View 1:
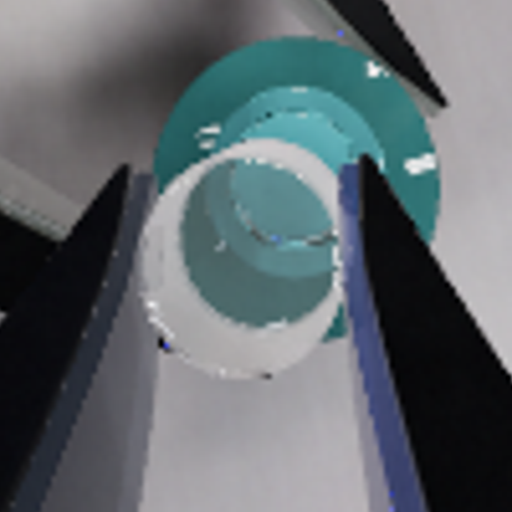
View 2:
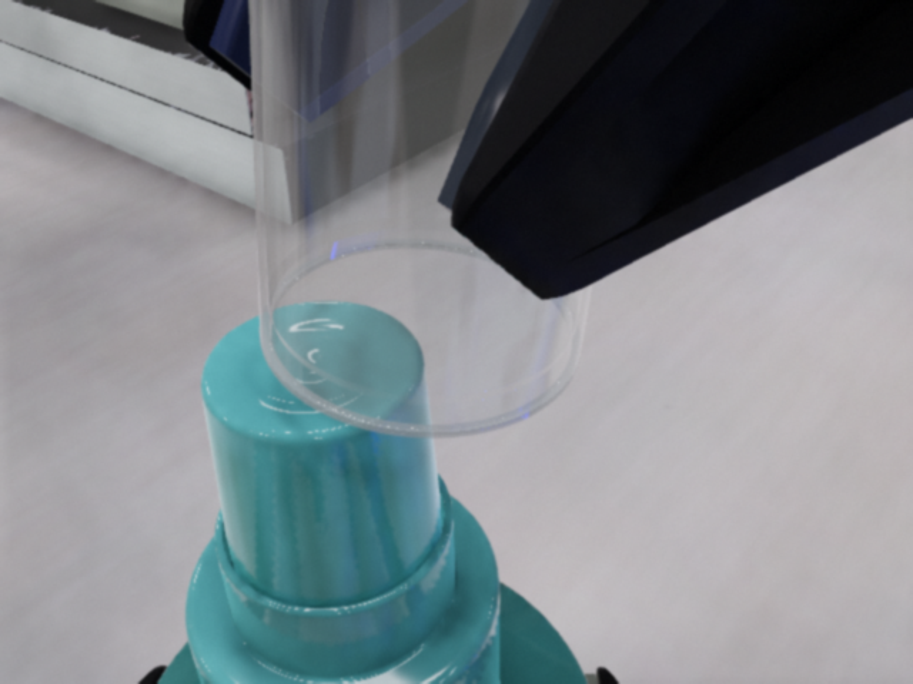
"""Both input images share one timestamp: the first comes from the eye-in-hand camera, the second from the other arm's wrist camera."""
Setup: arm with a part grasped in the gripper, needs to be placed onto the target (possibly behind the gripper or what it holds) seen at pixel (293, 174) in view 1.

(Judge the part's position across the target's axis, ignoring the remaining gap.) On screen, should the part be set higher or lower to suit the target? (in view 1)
higher
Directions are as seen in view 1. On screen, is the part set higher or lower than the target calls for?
lower
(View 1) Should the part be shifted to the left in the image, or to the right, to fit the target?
It should be shifted to the right.
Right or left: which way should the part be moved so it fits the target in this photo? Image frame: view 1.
right
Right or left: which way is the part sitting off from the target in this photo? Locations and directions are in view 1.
left
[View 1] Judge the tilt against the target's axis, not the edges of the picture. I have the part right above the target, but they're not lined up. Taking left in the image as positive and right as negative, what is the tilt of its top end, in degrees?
3°
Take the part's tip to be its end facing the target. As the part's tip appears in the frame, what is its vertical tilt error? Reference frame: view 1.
Tip tilted up
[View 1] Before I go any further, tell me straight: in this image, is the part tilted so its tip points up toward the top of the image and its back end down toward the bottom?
Yes
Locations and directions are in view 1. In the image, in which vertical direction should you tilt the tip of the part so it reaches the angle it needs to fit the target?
Down
